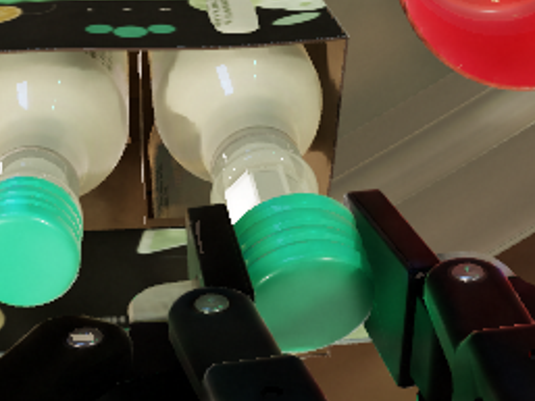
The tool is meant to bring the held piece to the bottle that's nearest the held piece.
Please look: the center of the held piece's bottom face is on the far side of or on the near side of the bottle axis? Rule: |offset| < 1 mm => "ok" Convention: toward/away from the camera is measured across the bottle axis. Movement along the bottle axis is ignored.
near side

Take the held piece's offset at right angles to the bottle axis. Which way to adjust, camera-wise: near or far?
Far.

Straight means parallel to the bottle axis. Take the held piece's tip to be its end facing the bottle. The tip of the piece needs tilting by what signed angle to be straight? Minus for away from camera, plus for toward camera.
-11°

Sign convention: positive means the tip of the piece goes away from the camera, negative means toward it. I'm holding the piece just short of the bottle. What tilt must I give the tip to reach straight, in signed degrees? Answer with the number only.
11
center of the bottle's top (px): [275, 235]
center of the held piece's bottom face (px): [290, 241]
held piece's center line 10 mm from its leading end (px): [300, 280]
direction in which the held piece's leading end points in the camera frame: [-0.04, -0.53, 0.85]
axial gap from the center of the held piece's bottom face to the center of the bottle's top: 25 mm
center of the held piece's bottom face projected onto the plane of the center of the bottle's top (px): [270, 175]
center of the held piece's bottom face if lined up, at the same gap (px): [294, 304]
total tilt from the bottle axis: 11 degrees
